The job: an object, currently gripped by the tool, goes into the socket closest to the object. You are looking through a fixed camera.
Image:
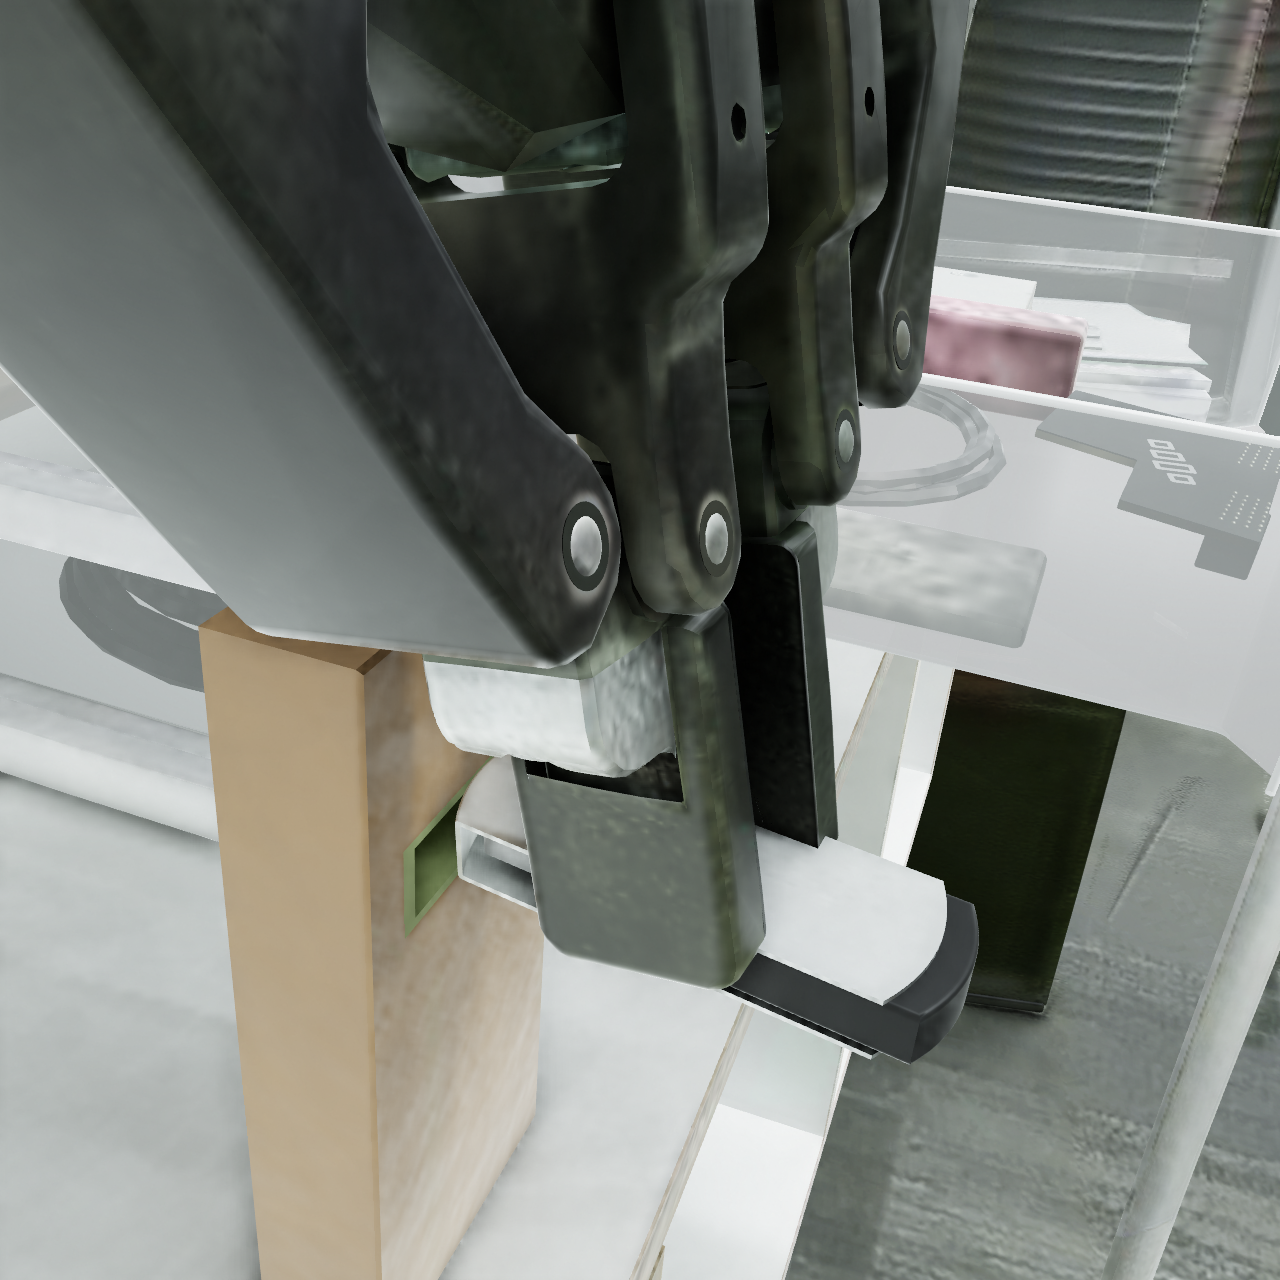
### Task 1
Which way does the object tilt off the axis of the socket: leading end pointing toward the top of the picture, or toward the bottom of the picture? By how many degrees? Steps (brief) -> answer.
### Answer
Leading end at [472, 790]
50 mm back along its center line: [905, 968]
If it were straight, that would be at [922, 924]
The difference has a component of 47.7 px toward the bottom of the picture
At about 10.34 px/mm, that's 47.7 / 10.34 = 4.6 mm
Its back end leans asin(4.6 / 50) = 5° that way, so its leading end points toward the top of the picture
Answer: 5 deg up
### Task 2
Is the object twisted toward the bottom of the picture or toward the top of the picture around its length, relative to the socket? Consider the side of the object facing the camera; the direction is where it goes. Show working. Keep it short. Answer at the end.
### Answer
Across its leading end, its midline runs from [454, 809] to [491, 771]
Matched to the socket, that would run from [454, 806] to [491, 774]
So it's rolled about 7° toward the bottom of the picture
Answer: Down
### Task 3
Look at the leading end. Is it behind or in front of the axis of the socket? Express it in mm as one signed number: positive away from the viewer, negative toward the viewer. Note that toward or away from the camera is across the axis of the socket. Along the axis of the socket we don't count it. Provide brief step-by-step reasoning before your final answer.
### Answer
Leading end at [472, 790], socket at [455, 837]
Gap along the axis ≈ 2.1 mm
Pushed straight in, it lands at [455, 785]
Its miss has a component of 15.5 px toward the viewer
Scale that way ≈ 3.37 px/mm
Offset = 15.5 / 3.37 = 4.6 mm
Answer: -4.6
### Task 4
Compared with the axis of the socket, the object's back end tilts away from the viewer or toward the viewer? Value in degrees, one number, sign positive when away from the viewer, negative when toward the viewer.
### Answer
-4
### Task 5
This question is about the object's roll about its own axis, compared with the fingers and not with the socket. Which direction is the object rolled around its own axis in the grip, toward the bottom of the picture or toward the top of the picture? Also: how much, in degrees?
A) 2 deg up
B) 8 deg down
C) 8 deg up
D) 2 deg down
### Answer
B
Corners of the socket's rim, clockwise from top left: [492, 761], [491, 826], [415, 918], [414, 848]
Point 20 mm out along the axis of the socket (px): [619, 887]
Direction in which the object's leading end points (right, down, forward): [-0.88, -0.30, 0.37]
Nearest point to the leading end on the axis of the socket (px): [472, 842]
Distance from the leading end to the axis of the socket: 7.2 mm
